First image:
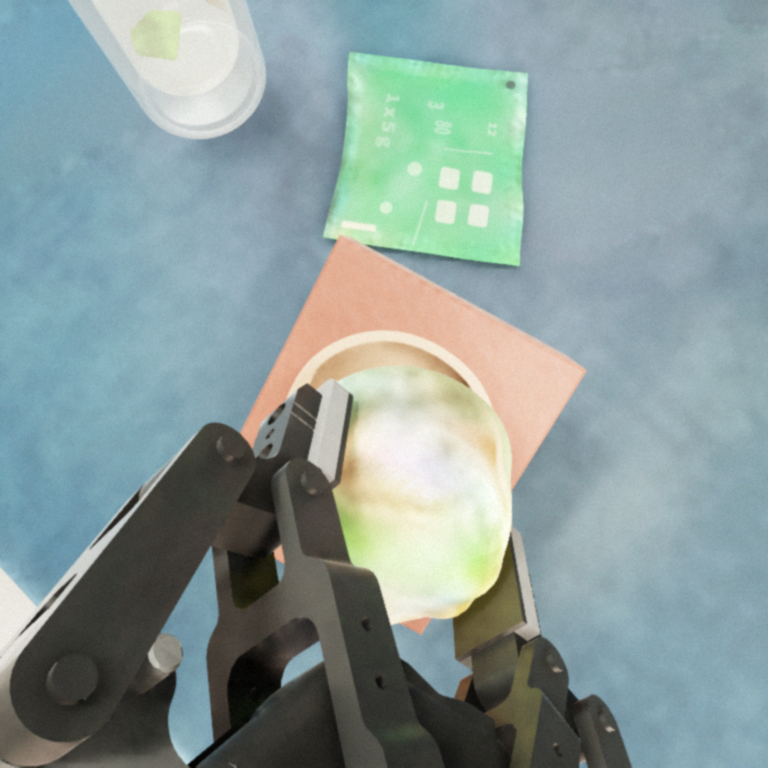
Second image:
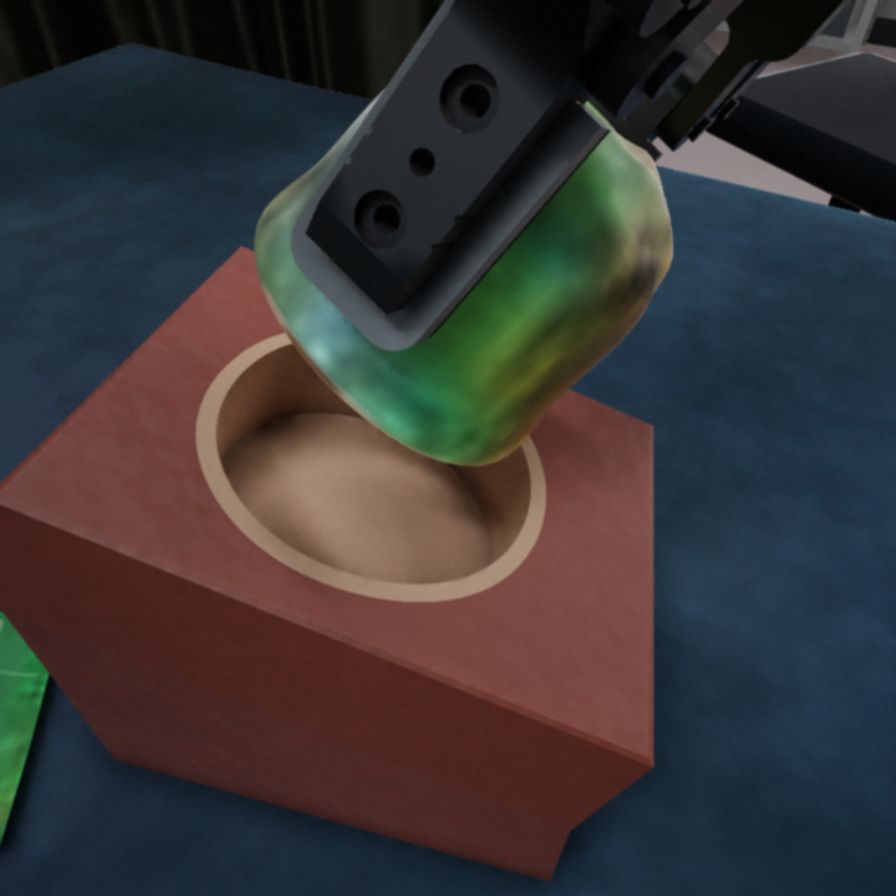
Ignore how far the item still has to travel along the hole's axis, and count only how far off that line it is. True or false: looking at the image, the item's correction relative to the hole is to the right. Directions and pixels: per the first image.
False
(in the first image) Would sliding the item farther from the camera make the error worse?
No
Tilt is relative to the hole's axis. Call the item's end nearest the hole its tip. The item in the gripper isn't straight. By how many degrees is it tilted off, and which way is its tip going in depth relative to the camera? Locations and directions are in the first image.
23°, tip toward the camera
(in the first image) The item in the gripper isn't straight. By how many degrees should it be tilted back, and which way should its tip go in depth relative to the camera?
23°, tip away from the camera
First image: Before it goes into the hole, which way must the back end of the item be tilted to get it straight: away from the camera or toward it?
The back end must be tilted 23° toward the camera.
